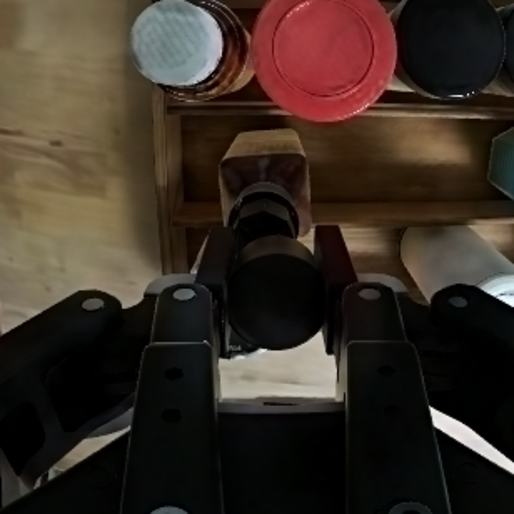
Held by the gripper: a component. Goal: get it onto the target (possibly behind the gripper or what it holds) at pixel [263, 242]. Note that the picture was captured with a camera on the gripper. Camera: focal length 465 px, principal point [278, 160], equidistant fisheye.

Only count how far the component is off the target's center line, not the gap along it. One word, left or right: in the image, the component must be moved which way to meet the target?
left
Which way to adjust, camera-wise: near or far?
Near.
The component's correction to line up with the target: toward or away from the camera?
Toward
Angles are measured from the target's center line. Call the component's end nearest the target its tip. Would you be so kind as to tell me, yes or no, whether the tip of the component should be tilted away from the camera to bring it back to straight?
No
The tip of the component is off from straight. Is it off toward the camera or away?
away
